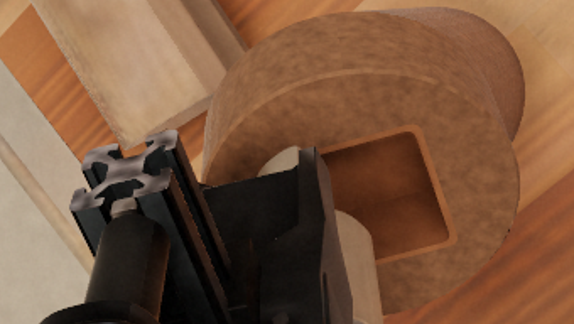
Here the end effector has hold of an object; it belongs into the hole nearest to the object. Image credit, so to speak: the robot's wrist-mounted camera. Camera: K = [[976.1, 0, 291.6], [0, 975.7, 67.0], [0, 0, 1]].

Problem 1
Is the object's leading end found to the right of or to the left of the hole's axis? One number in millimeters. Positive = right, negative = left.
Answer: -14.5
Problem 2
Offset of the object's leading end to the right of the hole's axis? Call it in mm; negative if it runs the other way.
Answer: -14.5
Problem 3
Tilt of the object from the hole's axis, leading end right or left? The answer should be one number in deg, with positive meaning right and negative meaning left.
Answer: 0
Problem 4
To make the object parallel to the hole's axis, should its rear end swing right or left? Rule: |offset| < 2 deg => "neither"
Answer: neither
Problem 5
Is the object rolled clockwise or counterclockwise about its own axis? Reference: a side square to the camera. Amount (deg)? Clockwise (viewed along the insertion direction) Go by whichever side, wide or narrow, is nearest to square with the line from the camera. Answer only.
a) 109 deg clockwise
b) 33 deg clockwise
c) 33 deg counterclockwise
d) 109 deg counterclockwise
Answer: c
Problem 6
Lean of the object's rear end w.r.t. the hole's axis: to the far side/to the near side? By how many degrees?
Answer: 1 deg to the near side
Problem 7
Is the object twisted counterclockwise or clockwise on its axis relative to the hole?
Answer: Counterclockwise
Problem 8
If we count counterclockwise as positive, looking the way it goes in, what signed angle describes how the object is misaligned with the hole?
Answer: 14°
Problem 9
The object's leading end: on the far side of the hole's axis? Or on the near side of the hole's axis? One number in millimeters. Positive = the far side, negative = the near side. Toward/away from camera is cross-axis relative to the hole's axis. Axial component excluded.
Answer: 0.5
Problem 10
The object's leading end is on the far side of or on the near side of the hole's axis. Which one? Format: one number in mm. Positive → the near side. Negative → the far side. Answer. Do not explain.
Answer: -0.5
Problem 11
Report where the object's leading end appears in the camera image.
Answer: (274, 222)
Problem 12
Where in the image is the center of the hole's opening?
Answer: (360, 206)
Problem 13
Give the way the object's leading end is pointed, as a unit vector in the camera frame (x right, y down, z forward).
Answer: [-0.02, -0.51, 0.86]
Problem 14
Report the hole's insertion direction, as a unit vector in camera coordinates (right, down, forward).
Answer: [-0.03, -0.53, 0.85]
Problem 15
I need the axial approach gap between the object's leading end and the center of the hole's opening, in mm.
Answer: 1.7
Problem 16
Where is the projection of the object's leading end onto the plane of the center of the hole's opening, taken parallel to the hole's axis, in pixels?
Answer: (274, 215)
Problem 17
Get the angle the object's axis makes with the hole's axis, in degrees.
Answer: 1
